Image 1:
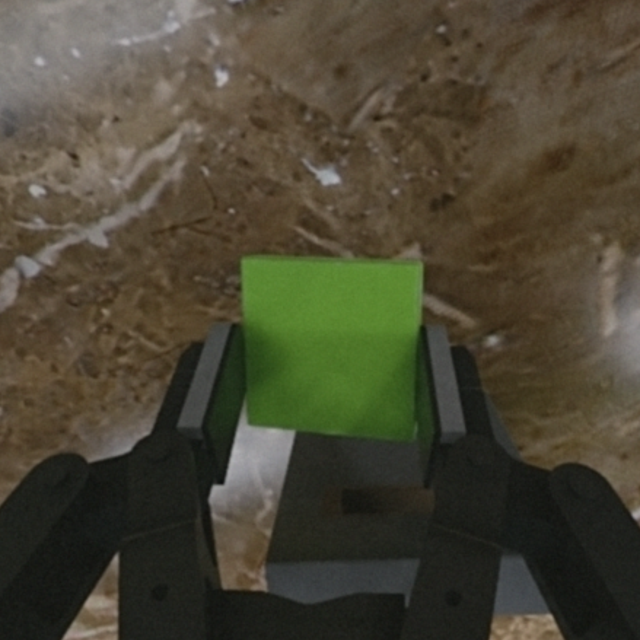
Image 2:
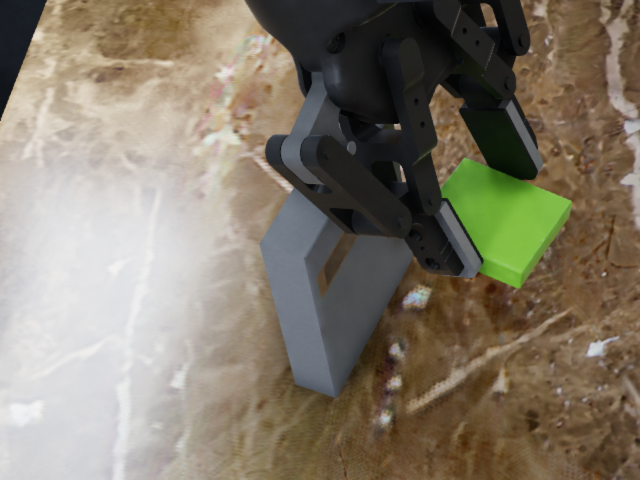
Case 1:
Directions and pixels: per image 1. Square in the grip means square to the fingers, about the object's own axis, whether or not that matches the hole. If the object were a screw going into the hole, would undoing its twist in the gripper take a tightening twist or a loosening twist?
It would take a loosening twist of 11 degrees.
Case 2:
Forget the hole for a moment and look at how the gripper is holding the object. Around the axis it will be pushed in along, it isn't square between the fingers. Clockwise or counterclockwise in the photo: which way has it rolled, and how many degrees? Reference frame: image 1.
clockwise, 11 degrees
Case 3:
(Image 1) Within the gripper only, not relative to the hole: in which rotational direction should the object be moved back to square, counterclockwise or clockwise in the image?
Counterclockwise
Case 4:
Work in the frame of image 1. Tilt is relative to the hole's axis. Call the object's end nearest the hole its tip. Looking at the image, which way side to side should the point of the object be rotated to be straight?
Right
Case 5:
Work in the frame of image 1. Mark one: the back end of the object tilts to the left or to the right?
right
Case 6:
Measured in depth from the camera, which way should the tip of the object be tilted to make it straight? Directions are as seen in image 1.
Away from the camera
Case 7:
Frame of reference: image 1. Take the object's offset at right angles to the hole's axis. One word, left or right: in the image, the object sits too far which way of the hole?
left
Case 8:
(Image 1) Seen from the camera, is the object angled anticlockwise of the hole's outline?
No
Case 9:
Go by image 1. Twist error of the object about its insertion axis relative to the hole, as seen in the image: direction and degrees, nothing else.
clockwise 10°
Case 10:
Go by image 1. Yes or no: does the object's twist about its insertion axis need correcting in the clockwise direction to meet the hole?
No
